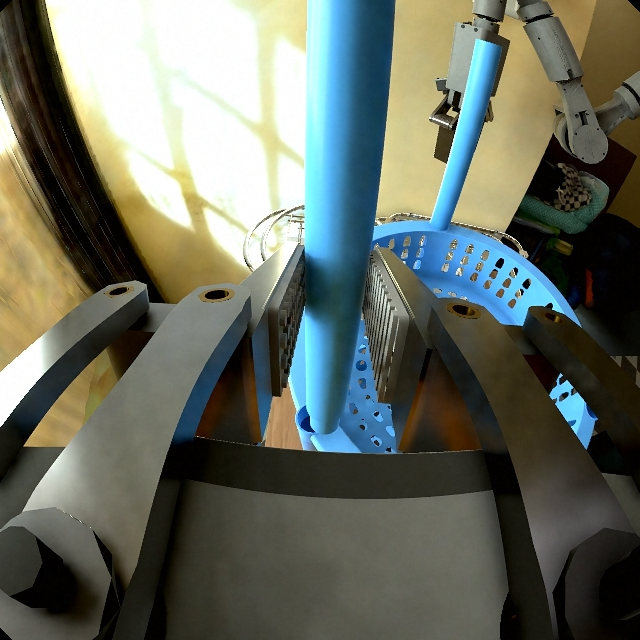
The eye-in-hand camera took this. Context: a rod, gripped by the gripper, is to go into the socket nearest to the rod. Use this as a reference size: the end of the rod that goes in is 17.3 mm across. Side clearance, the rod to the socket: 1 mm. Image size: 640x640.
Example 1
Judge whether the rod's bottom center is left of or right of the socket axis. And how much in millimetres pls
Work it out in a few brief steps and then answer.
Bottom at (324, 422), socket at (313, 417)
Gap along the axis ≈ 14.3 mm
Pushed straight in, it lands at (324, 428)
Its miss has a component of 11.3 px right
Scale that way ≈ 1.57 px/mm
Offset = 11.3 / 1.57 = 7.2 mm
Answer: right, 7.2 mm

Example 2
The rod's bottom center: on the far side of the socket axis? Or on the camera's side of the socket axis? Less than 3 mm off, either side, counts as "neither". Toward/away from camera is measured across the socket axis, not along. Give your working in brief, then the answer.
Bottom at (324, 422), socket at (313, 417)
Gap along the axis ≈ 14.3 mm
Pushed straight in, it lands at (324, 428)
Its miss has a component of 9.9 px towards the camera
Scale that way ≈ 1.49 px/mm
Offset = 9.9 / 1.49 = 6.6 mm
Answer: camera's side

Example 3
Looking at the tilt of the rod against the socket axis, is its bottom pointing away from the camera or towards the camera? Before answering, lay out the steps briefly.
If it were straight, the rod would be seen about 15° from end-on
It's seen about 29° from end-on
Its top leans 29 - 15 = 14° away from the camera, so its bottom points towards the camera
Answer: towards

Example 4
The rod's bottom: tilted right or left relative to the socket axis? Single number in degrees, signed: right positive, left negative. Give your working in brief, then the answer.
Bottom at (324, 422)
50 mm back along its center line: (328, 370)
If it were straight, that would be at (327, 392)
The difference has a component of 1.5 px right
At about 2.21 px/mm, that's 1.5 / 2.21 = 0.7 mm
Its top leans asin(0.7 / 50) = 1° that way, so its bottom points left
Answer: -1
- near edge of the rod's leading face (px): (324, 435)
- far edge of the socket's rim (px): (313, 403)
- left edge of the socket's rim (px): (297, 417)
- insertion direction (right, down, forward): [-0.01, 0.56, 0.83]
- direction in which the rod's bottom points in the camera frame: [-0.03, 0.74, 0.67]
